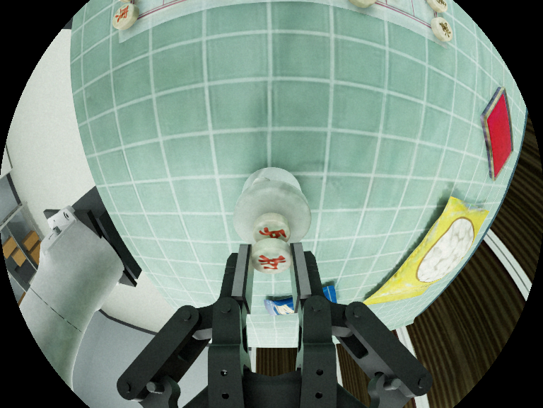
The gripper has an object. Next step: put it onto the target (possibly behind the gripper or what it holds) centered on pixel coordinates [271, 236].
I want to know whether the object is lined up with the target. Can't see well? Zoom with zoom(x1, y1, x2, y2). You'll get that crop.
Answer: zoom(210, 190, 310, 290)
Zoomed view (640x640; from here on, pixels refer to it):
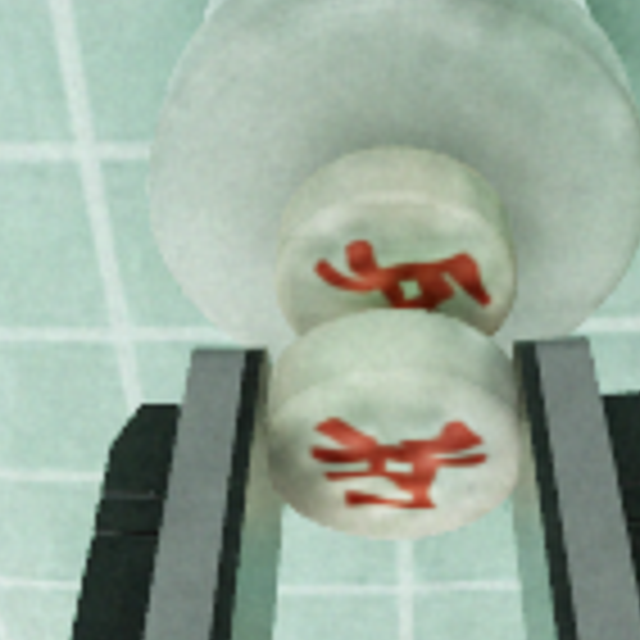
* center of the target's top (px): (396, 296)
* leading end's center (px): (393, 391)
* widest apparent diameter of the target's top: 241 px
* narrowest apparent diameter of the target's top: 176 px
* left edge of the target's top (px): (273, 297)
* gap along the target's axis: 9.0 mm
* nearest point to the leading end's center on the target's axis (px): (397, 359)
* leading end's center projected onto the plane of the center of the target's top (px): (392, 328)

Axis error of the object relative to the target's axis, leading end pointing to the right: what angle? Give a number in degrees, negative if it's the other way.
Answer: 0.0

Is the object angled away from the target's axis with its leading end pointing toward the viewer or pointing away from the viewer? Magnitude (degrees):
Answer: 1.2 deg toward

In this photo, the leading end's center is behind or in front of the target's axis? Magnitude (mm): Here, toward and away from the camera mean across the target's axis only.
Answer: 4.5 mm behind

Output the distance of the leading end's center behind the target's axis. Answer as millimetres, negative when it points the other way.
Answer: 4.5
